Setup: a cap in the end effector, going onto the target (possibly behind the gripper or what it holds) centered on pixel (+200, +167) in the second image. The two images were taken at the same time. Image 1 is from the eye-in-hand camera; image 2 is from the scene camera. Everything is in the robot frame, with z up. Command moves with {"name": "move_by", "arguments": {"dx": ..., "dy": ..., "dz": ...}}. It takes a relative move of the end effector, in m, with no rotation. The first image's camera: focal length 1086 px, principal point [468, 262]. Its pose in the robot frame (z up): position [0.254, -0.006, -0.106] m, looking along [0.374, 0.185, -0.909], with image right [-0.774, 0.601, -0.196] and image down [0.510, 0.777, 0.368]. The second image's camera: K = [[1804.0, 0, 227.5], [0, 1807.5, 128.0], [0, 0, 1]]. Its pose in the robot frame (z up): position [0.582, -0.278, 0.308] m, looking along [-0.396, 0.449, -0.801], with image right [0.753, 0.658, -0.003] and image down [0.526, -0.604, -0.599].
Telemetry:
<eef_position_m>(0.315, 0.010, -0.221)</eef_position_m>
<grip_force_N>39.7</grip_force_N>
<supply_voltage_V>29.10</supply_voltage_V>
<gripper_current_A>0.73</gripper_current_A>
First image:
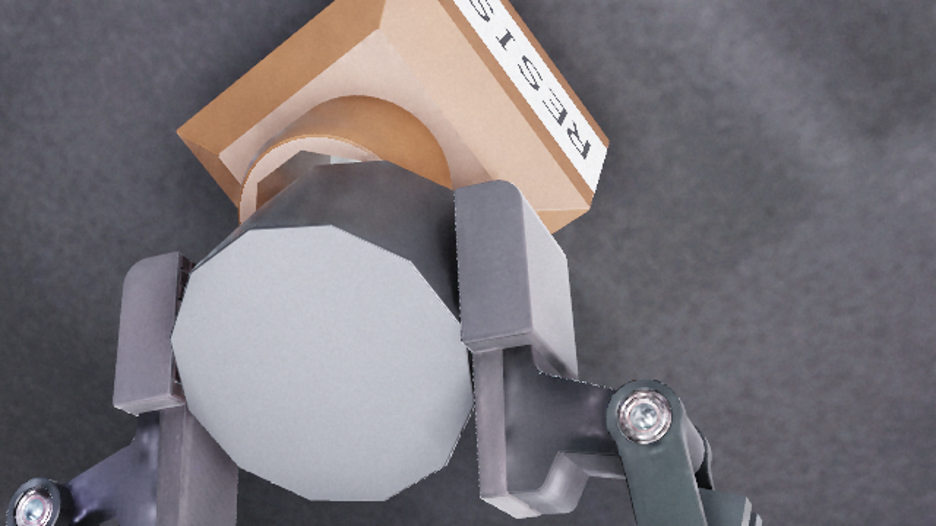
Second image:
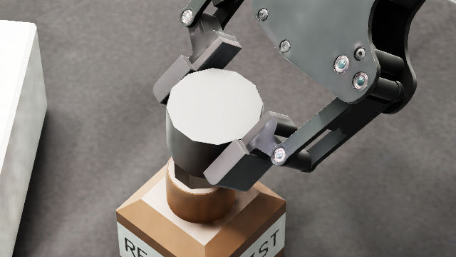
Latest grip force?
39.7 N
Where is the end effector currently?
(0.315, 0.010, -0.221)
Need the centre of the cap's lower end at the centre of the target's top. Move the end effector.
{"name": "move_by", "arguments": {"dx": 0.002, "dy": -0.010, "dz": -0.004}}
